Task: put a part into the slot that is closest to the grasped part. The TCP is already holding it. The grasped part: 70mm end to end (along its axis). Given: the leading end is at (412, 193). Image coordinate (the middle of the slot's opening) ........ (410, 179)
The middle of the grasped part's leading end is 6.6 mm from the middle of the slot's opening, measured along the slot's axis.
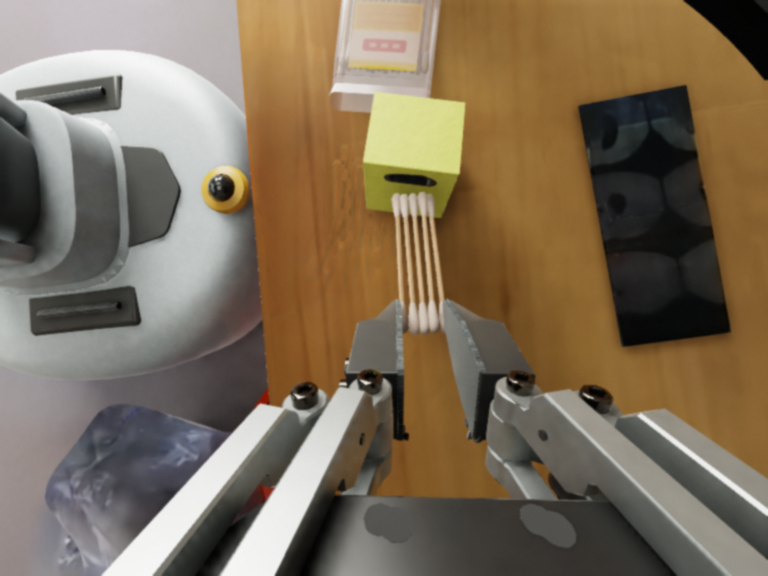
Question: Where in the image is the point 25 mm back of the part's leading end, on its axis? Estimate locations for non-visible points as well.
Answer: (416, 237)
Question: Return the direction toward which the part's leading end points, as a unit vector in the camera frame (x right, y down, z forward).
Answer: [-0.03, -0.92, 0.39]
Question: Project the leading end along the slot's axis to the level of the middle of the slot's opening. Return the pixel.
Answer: (413, 181)
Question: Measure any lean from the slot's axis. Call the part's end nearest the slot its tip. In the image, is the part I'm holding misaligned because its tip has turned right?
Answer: No
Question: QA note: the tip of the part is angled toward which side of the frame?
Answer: Left
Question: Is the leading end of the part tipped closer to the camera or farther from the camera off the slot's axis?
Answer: Farther
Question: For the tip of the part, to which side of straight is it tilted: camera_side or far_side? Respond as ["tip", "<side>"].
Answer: ["tip", "far_side"]
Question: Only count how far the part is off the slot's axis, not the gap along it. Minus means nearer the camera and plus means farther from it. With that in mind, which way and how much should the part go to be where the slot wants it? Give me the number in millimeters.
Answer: -1 mm
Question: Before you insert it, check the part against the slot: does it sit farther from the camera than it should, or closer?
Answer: Farther
